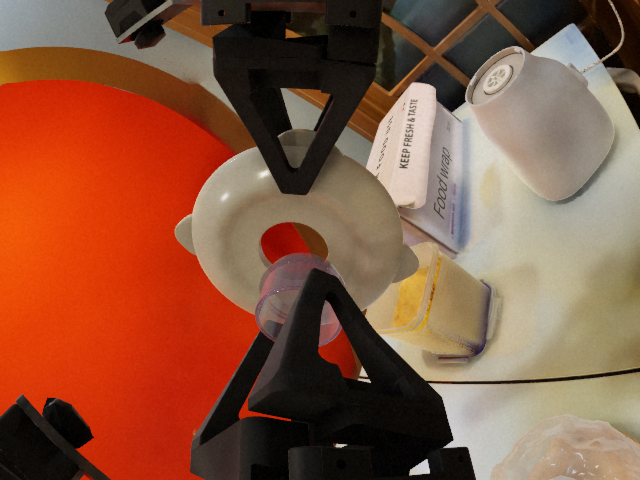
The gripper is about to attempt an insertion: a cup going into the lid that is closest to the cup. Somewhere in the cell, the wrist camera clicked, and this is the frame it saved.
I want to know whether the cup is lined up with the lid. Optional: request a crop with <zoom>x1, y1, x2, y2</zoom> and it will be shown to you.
<zoom>180, 100, 500, 420</zoom>
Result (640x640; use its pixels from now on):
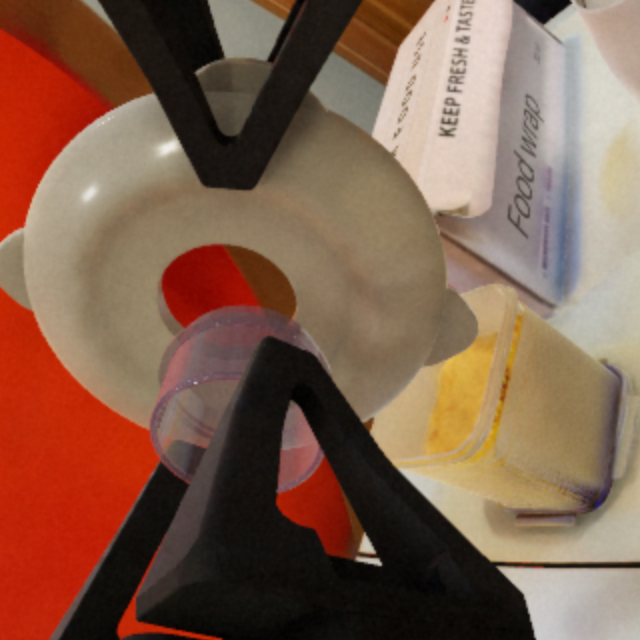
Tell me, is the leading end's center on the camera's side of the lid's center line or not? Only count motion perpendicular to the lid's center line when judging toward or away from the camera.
yes
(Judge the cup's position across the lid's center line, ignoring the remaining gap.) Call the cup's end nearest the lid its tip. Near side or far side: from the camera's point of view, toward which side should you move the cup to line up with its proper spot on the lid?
Far side
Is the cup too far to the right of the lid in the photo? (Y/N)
Y
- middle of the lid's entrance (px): [223, 317]
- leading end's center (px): [248, 365]
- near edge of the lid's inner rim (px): [248, 184]
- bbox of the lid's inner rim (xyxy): [81, 181, 372, 422]
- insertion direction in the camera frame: [0.07, -0.54, 0.84]
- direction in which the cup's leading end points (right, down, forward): [0.06, -0.53, 0.85]
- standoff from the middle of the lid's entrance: 24.5 mm
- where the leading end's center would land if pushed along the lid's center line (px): [257, 313]
